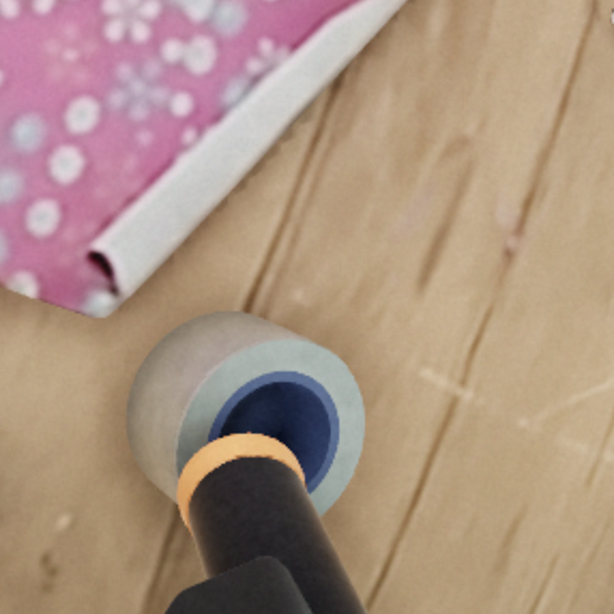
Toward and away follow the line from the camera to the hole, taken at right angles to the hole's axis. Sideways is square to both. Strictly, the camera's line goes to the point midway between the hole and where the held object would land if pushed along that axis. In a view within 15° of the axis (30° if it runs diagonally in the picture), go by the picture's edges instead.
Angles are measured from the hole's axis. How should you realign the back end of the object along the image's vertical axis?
Tilt it up
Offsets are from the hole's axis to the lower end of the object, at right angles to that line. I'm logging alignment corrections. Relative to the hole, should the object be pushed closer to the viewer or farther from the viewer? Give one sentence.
It should be pushed farther from the viewer.
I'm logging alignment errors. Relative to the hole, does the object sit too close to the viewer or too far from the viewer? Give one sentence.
It sits too close to the viewer.
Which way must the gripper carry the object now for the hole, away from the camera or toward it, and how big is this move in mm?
Away from the camera, 6 mm.
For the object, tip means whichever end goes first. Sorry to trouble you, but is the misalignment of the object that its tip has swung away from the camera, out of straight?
Yes
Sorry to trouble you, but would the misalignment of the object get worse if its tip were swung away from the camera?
Yes
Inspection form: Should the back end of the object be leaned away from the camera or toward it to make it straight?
The back end should be leaned 5° away from the camera.
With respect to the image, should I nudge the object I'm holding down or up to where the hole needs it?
up
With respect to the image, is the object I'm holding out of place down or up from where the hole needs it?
down
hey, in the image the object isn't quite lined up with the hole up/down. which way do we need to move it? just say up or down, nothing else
up
